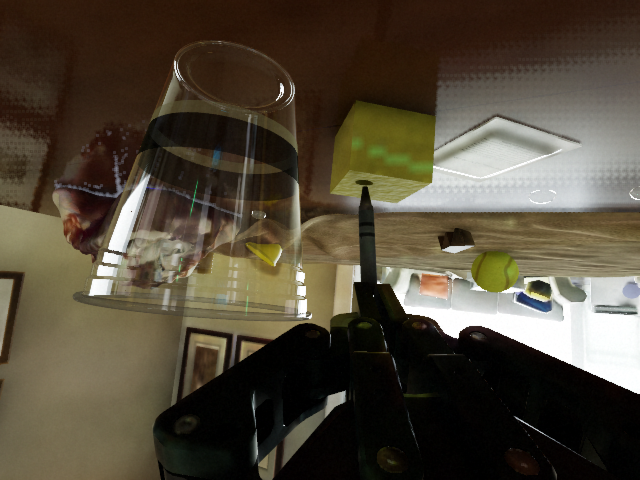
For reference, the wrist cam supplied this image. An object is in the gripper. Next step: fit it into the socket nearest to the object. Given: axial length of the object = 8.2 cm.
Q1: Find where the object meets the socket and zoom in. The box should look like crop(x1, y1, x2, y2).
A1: crop(310, 160, 410, 260)
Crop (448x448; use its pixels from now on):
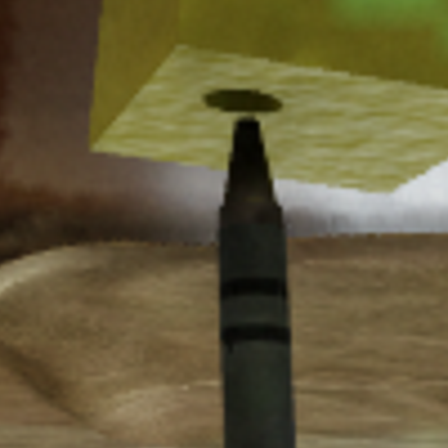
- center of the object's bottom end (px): (246, 117)
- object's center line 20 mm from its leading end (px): (252, 273)
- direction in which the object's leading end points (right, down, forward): [0.00, -0.95, 0.30]
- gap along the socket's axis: 2.4 mm
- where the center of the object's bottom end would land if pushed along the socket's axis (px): (248, 98)

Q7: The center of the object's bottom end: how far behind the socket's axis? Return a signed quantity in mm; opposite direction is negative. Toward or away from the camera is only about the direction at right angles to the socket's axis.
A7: -1.7

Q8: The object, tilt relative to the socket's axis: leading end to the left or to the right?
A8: left

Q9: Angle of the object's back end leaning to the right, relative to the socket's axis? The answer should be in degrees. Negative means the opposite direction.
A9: 6

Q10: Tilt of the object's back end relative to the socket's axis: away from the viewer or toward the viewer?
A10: toward

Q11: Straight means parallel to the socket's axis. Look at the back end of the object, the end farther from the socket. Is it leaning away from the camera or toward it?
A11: Toward it
